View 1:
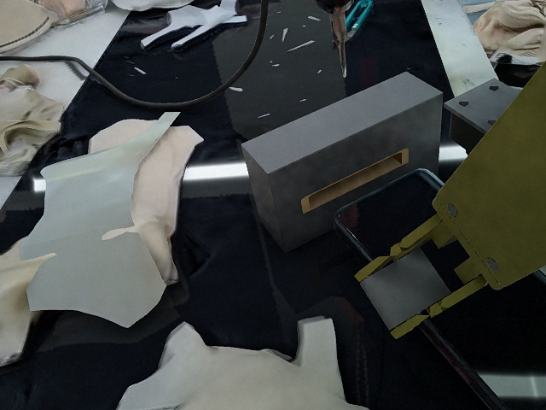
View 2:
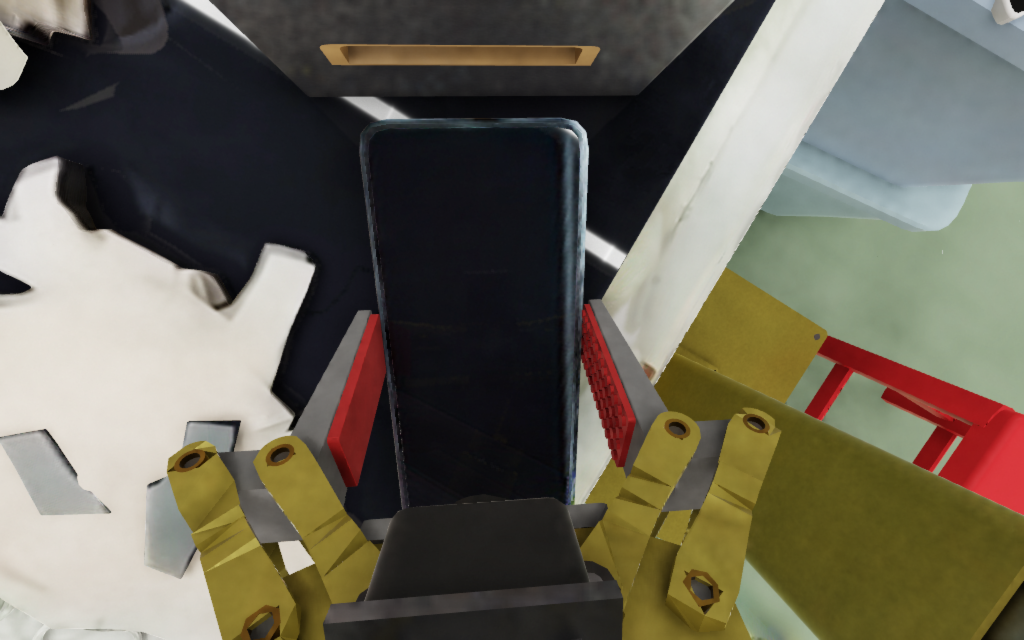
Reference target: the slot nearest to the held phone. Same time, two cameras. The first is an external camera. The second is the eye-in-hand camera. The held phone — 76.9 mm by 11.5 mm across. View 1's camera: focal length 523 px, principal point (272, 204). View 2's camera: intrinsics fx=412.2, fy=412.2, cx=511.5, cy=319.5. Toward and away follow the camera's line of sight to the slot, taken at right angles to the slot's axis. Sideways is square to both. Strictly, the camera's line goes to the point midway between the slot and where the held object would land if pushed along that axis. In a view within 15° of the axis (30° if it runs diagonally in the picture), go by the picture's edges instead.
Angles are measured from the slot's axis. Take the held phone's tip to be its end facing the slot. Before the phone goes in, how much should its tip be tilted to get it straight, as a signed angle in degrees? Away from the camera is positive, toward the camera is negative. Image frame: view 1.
+4.3°

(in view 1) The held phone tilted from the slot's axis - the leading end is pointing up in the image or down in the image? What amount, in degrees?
Up, 2.9°

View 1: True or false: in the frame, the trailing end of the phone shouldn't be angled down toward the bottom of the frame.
True

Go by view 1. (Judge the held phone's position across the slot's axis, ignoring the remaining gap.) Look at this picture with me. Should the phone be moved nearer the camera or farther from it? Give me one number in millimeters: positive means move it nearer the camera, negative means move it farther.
+1.0 mm

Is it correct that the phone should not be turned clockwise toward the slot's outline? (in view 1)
No

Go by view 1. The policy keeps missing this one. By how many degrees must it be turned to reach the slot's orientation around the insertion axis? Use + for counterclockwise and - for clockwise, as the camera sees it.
-2.3°

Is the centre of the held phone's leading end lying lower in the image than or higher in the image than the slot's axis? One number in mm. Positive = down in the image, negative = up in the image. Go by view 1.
-1.9

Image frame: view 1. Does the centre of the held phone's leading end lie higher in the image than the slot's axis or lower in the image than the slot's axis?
Higher
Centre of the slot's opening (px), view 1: (356, 179)
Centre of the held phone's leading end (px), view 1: (376, 193)
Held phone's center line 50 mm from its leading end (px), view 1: (424, 242)
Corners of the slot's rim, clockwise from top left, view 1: (308, 196), (401, 151), (401, 164), (310, 209)
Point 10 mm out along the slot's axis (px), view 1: (365, 187)
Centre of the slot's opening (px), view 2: (464, 55)
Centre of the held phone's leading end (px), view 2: (474, 120)
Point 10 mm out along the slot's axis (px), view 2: (466, 88)
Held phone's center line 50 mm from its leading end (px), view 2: (480, 267)
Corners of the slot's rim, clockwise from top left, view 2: (337, 45), (584, 47), (575, 64), (349, 64)
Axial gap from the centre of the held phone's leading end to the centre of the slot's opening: 20.2 mm
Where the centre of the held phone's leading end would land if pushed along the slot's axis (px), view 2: (470, 55)
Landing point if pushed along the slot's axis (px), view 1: (359, 178)
